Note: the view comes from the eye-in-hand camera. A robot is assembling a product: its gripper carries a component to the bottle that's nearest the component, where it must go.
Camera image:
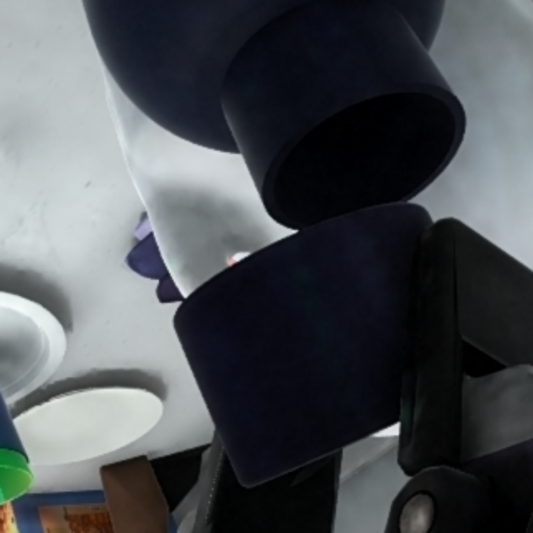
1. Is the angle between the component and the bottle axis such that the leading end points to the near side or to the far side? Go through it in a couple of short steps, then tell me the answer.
If it were straight, the component would be seen about 62° from end-on
It's seen about 77° from end-on
Its rear end leans 77 - 62 = 15° to the far side, so its leading end points to the near side
Answer: near side
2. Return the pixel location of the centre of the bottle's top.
(367, 163)
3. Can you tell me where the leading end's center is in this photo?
(300, 267)
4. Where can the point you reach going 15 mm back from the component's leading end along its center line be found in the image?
(340, 357)
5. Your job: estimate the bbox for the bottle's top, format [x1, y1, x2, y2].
[262, 81, 465, 232]
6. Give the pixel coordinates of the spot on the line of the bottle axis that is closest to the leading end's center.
(401, 227)
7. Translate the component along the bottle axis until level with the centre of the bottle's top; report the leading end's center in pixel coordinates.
(270, 200)
